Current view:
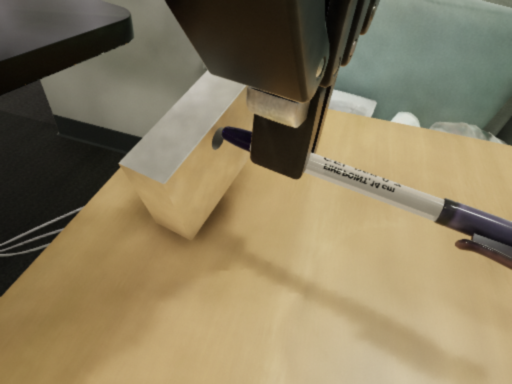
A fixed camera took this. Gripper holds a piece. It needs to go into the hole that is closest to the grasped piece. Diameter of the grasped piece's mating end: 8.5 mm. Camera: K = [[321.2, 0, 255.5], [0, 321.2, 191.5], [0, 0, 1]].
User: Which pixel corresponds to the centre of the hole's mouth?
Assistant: [218, 138]
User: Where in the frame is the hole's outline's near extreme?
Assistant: [213, 136]
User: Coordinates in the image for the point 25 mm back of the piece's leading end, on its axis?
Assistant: [276, 151]
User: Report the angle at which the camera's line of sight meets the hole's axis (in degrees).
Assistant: 63
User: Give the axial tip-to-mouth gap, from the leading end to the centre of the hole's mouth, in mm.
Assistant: 4
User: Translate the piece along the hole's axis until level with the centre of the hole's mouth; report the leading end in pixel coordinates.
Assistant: [216, 128]
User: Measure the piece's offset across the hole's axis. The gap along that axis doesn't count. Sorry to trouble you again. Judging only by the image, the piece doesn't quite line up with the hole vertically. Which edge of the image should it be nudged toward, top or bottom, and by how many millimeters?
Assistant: Bottom, 4 mm
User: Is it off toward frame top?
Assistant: Yes
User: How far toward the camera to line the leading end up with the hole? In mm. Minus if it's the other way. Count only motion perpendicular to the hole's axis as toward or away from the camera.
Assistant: -5
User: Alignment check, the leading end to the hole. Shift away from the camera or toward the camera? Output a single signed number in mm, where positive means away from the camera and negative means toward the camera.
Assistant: 5
